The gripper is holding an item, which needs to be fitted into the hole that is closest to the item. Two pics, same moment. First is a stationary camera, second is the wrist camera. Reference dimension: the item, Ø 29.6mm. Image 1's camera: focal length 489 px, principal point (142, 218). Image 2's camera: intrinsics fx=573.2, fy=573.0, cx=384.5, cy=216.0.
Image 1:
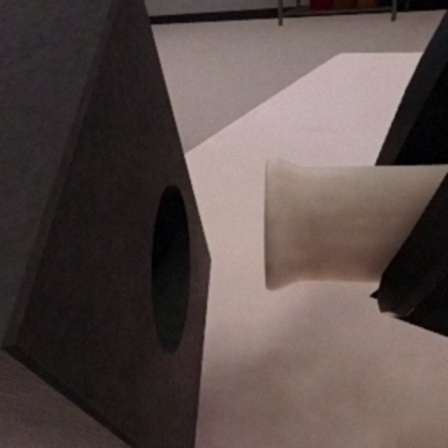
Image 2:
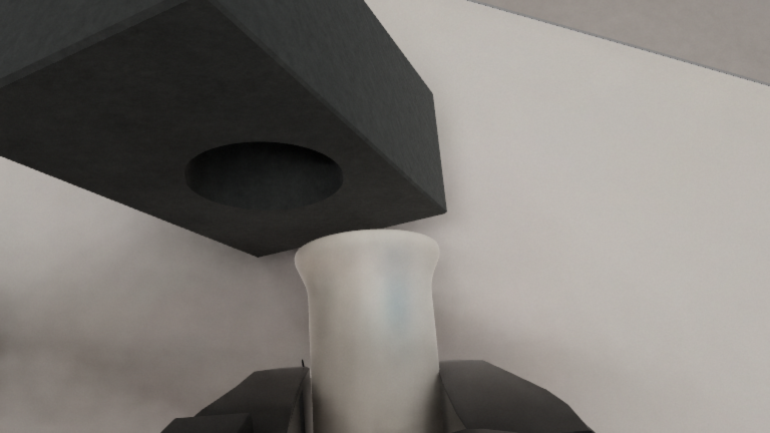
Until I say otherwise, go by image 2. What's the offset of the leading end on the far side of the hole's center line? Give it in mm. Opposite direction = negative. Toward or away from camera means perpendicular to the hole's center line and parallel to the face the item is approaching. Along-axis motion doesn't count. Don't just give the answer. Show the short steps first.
Image 2: leading end at (367, 251), hole at (265, 180)
Image 1: leading end at (266, 223), hole at (174, 268)
Let g be the gap along the axis, d the offset away from image 2's camera, and s the offset to the right in image 2
s ≈ 20.6 mm
In image 2 it looks 14.4 mm out along the axis: 0.9 g + 0.43 d - 0.04 s = 14.4
In image 1 it looks -10.3 mm across the axis (down is positive): 0.87 d - 0.5 s = -10.3
Solving: g = 16.9 mm, d = 0.0 mm
So: 0.0

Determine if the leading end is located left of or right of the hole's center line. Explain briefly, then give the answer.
Leading end at (367, 251), hole at (265, 180)
Gap along the axis ≈ 16.8 mm
Pushed straight in, it lands at (362, 178)
Its miss has a component of 96.7 px right
Scale that way ≈ 4.69 px/mm
Offset = 96.7 / 4.69 = 20.6 mm
So: Right
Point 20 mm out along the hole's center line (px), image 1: (279, 270)
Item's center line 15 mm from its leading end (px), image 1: (338, 224)
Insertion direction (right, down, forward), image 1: [-0.96, 0.01, 0.29]
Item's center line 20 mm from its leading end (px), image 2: (373, 350)
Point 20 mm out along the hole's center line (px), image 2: (265, 270)
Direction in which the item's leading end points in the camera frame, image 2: [-0.08, -0.93, 0.35]
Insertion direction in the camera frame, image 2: [-0.07, -0.93, 0.37]
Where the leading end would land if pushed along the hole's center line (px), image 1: (191, 224)
